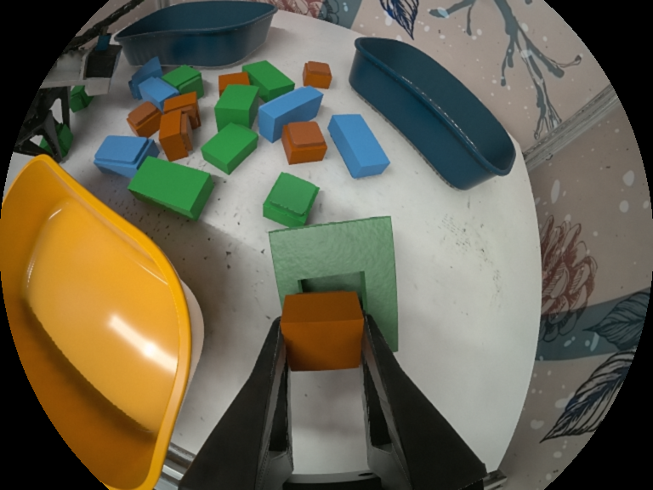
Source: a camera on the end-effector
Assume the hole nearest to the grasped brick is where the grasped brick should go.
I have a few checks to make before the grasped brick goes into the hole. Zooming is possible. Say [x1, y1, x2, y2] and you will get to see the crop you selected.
[260, 220, 420, 380]
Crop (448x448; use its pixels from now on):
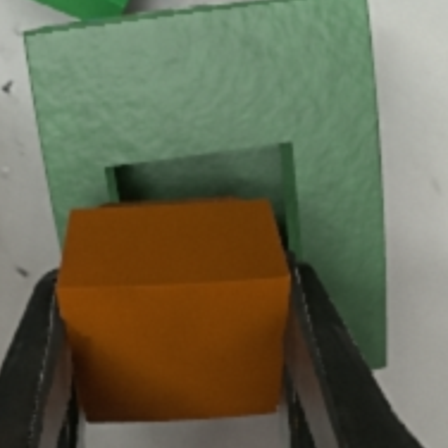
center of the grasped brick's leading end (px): (172, 259)
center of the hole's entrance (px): (210, 242)
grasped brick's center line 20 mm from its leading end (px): (176, 341)
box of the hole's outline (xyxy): [104, 141, 306, 331]
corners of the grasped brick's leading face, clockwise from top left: (89, 202), (248, 193), (245, 307), (106, 314)
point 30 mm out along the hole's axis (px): (226, 320)
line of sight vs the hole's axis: 22.5 degrees
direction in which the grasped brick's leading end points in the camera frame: [-0.05, -0.39, 0.92]
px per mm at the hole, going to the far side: 5.0
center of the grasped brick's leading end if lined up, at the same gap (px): (212, 251)
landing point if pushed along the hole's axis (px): (172, 249)
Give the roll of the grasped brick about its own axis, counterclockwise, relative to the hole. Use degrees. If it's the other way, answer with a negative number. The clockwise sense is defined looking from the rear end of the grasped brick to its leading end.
-4.7
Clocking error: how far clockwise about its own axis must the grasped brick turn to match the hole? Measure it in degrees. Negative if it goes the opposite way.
-4.7
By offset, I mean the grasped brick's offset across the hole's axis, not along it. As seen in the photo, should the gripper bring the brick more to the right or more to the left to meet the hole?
It should bring it more to the right.
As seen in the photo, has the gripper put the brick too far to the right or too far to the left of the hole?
It has put it too far to the left.
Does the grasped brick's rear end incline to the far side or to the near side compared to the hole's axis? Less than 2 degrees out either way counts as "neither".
far side
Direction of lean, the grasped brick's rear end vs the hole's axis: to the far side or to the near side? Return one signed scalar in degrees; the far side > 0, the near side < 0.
+16.5
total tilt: 16.6 degrees
